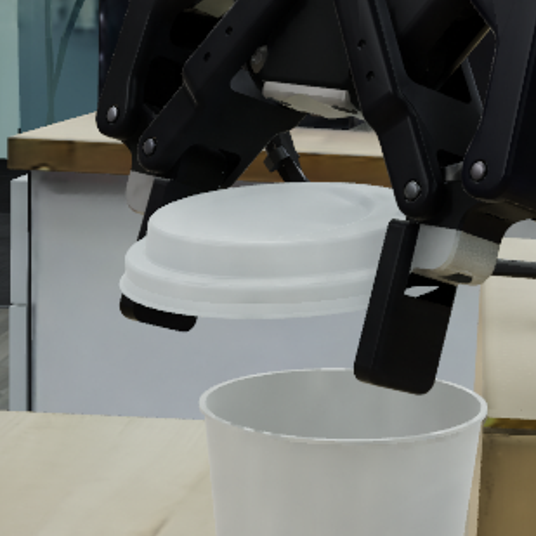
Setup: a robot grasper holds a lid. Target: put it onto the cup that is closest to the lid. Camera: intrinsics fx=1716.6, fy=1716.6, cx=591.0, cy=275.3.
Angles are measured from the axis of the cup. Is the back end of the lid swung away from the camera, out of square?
No
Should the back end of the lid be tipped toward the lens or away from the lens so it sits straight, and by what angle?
Away from the lens, 5°
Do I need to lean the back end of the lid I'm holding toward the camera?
No.
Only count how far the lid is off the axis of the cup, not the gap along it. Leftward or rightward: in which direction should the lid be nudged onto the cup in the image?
Rightward
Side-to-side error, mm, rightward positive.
-14 mm
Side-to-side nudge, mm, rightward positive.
14 mm
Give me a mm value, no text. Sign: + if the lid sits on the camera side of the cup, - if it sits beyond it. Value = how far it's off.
24
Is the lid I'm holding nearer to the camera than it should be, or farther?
It's nearer than it should be.
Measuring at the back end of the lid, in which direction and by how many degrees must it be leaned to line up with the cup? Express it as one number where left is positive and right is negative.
-5°
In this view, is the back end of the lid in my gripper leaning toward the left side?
Yes
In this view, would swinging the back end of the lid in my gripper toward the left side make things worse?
Yes
